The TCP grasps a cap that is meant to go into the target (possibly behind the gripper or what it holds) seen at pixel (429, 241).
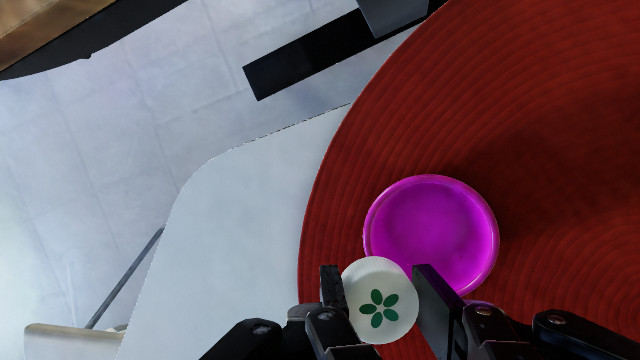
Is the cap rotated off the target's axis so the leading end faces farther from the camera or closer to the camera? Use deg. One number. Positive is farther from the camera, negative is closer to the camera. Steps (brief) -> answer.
Leading end at [372, 290]
10 mm back along its center line: [377, 301]
If it were straight, that would be at [370, 301]
The difference has a component of 0.8 px closer to the camera
At about 2.45 px/mm, that's 0.8 / 2.45 = 0.3 mm
Its back end leans asin(0.3 / 10) = 2° that way, so its leading end points farther from the camera
So: +2
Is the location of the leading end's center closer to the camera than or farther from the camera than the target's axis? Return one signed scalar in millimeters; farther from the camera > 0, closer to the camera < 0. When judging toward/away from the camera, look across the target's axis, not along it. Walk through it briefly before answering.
Leading end at [372, 290], target at [429, 241]
Gap along the axis ≈ 26.0 mm
Pushed straight in, it lands at [377, 267]
Its miss has a component of 30.2 px farther from the camera
Scale that way ≈ 2.1 px/mm
Offset = 30.2 / 2.1 = 14.4 mm
So: +14.4
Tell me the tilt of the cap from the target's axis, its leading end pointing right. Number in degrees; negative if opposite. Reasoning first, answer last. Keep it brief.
Leading end at [372, 290]
10 mm back along its center line: [377, 301]
If it were straight, that would be at [370, 301]
The difference has a component of 7.1 px right
At about 2.65 px/mm, that's 7.1 / 2.65 = 2.7 mm
Its back end leans asin(2.7 / 10) = 16° that way, so its leading end points left
So: -16
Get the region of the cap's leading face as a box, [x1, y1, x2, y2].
[336, 255, 408, 325]
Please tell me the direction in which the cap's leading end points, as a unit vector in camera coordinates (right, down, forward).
[-0.07, -0.15, 0.99]
